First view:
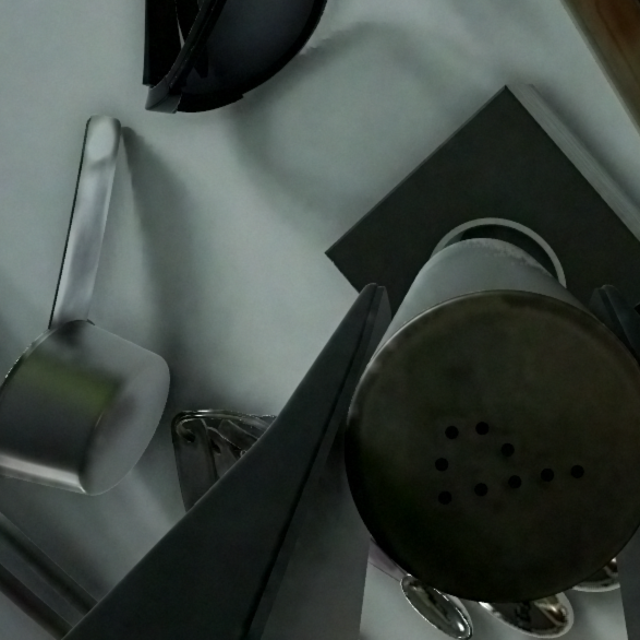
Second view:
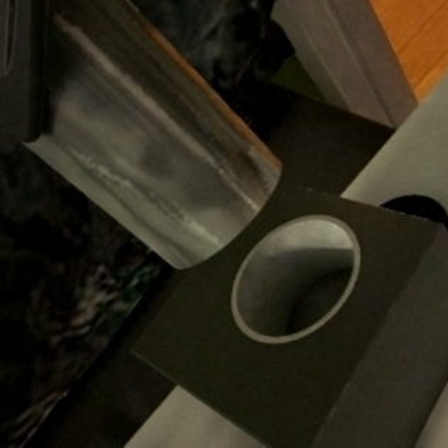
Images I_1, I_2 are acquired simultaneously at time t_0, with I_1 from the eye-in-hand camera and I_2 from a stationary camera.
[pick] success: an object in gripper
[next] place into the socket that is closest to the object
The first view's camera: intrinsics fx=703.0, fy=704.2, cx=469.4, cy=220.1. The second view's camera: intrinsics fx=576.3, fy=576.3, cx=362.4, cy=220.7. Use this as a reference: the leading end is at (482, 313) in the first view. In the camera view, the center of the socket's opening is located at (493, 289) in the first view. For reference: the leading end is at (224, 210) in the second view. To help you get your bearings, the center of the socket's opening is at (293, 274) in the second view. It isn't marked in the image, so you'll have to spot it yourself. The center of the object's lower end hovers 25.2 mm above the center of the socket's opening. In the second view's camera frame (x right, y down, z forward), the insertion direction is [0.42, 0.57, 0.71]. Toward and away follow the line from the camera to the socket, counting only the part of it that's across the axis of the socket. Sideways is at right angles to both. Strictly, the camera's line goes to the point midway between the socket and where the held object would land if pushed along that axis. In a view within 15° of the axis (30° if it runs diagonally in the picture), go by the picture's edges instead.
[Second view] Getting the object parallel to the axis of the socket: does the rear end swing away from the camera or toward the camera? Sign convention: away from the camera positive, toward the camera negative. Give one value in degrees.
-17
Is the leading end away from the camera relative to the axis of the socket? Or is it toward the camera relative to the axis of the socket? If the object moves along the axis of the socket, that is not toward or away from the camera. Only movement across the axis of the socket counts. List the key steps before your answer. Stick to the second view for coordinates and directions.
The second view: leading end at (224, 210), socket at (293, 274)
The first view: leading end at (482, 313), socket at (493, 289)
Let g be the gap along the axis, d the offset away from the second view's camera, and s the offset to the right in the second view
s ≈ -0.7 mm
In the second view it looks 20.5 mm out along the axis: 0.71 g + 0.7 d = 20.5
In the first view it looks 5.6 mm out along the axis: 0.35 g - 0.82 d + 0.46 s = 5.6
Solving: g = 25.3 mm, d = 3.6 mm
=> Away
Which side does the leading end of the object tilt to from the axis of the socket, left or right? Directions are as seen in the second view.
Right
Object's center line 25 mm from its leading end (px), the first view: (486, 338)
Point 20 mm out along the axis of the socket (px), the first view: (474, 314)
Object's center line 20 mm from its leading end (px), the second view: (154, 144)
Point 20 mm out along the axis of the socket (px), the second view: (247, 228)
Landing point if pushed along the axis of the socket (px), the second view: (284, 269)
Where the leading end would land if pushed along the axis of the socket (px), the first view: (506, 281)
